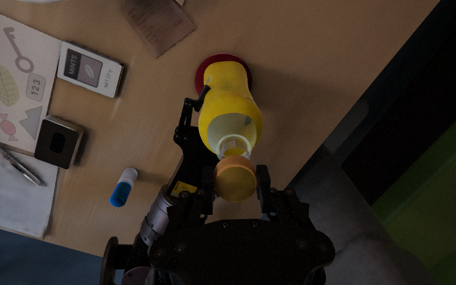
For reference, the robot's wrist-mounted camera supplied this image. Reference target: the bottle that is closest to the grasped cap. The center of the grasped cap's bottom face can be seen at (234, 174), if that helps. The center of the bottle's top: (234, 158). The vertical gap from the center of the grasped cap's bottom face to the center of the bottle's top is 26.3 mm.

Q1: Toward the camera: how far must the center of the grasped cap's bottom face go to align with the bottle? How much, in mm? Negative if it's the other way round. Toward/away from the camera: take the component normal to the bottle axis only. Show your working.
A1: Leading end at (234, 174), bottle at (234, 158)
Gap along the axis ≈ 26.3 mm
Pushed straight on, it lands at (232, 155)
Its miss has a component of 4.0 px toward the camera
Scale that way ≈ 0.98 px/mm
Offset = 4.0 / 0.98 = 4.1 mm
So: -4.1
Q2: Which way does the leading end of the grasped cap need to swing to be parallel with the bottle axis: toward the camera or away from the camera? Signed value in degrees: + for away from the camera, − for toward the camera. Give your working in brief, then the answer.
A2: Leading end at (234, 174)
10 mm back along its center line: (235, 180)
If it were straight, that would be at (235, 182)
The difference has a component of 2.0 px toward the camera
At about 1.09 px/mm, that's 2.0 / 1.09 = 1.8 mm
Its tail end leans asin(1.8 / 10) = 10° that way, so its leading end points away from the camera
So: -10
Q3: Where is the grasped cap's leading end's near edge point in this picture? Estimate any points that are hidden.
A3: (232, 154)
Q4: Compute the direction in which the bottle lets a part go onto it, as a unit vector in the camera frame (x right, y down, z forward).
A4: [-0.05, -0.50, 0.86]
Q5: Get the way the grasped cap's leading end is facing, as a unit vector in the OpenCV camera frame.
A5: [-0.02, -0.34, 0.94]
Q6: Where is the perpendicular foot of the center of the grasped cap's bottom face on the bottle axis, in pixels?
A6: (237, 178)
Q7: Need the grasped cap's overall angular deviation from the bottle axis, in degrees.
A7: 11
